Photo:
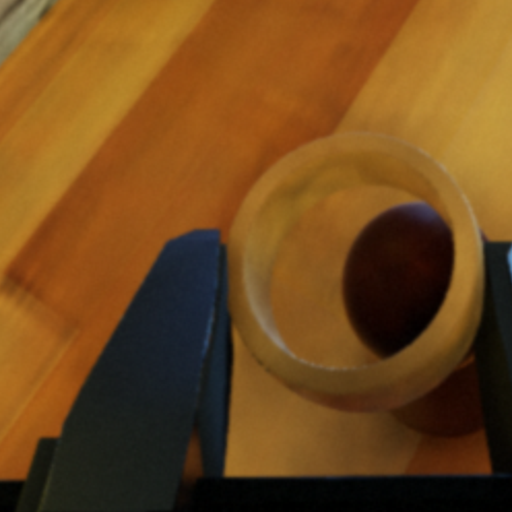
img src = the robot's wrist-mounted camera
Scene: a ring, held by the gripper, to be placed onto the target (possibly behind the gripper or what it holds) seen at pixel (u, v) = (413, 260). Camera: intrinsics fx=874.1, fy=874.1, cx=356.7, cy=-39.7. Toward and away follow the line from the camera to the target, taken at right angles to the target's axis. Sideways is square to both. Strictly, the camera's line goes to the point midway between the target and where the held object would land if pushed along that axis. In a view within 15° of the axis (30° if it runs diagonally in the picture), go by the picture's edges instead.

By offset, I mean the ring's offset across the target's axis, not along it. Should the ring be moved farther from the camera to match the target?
Yes
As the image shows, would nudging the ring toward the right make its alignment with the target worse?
No
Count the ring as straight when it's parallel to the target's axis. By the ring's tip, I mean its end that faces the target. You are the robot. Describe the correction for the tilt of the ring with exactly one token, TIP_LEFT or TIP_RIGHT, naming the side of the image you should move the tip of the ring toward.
TIP_LEFT
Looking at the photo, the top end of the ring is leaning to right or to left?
left
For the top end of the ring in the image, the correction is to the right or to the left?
right
